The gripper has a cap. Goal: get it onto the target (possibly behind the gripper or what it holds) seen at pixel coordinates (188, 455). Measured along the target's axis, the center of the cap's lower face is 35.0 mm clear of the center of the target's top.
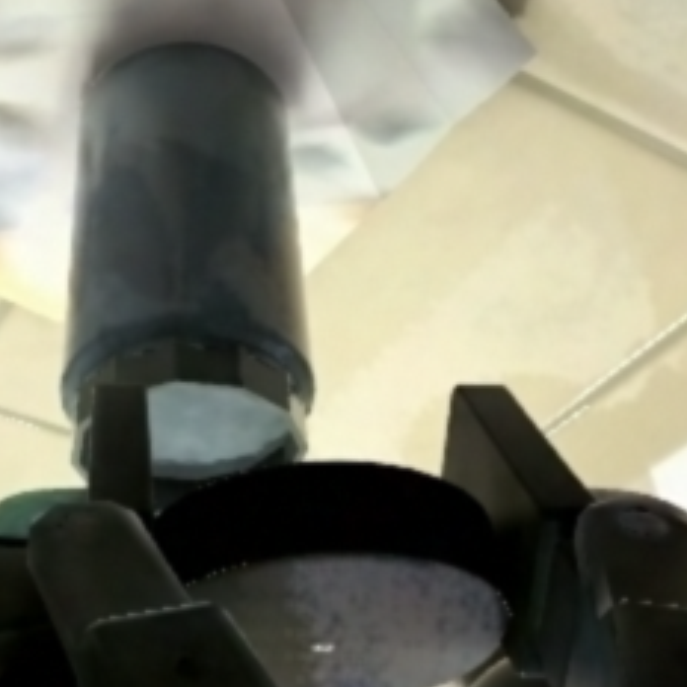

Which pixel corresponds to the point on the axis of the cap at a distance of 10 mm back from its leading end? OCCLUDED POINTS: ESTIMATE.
(320, 627)
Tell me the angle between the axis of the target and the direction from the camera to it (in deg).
55°
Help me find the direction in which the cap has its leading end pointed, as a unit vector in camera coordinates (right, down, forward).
[-0.01, -0.80, 0.60]
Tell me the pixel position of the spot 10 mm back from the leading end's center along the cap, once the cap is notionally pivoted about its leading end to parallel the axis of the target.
(319, 625)
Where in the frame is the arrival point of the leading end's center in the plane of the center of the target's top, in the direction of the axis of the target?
(293, 340)
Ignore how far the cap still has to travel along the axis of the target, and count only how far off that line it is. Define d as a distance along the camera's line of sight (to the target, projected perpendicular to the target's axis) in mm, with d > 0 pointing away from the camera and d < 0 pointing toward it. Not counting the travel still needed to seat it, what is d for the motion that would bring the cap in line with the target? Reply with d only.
27.3
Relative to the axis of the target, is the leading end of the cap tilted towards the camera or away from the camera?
Towards
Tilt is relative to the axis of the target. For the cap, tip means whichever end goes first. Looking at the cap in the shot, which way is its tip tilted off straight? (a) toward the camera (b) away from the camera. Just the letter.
a
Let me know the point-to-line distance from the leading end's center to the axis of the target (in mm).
32.0 mm
